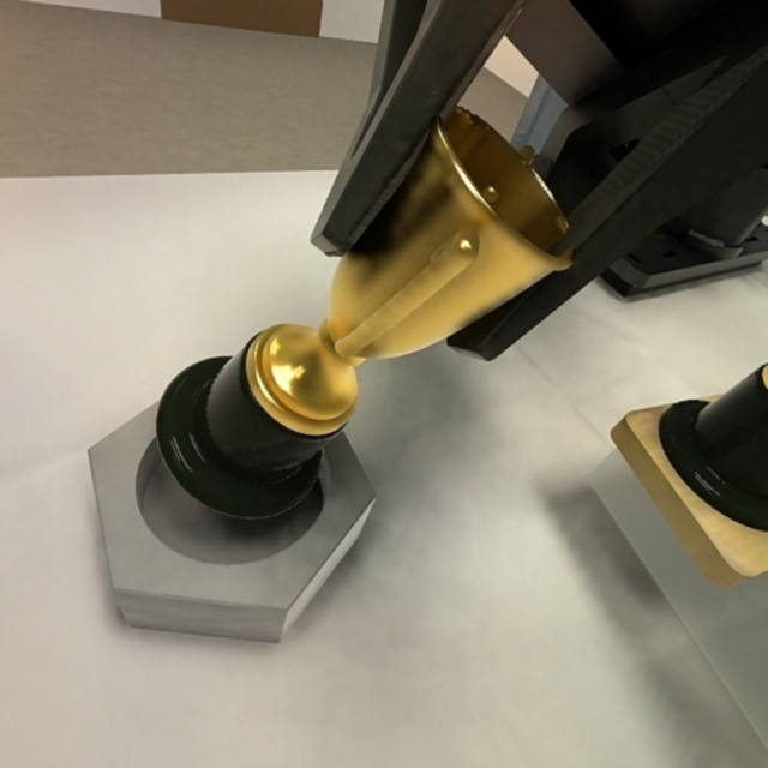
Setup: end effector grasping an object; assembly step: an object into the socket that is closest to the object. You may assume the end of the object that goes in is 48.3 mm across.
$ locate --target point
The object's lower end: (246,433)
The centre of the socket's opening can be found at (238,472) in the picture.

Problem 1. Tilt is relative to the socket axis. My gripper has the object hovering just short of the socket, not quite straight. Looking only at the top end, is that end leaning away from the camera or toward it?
Toward the camera.
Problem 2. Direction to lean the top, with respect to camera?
Away from the camera.
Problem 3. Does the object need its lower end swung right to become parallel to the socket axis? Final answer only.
Yes
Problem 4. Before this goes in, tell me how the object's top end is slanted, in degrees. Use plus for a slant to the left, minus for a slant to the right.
-23°
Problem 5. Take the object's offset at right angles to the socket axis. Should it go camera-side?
Yes.
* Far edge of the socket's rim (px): (240,400)
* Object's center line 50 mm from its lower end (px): (347,337)
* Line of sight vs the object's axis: 35°
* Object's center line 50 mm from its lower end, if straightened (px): (252,293)
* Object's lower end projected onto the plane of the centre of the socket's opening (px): (245,455)
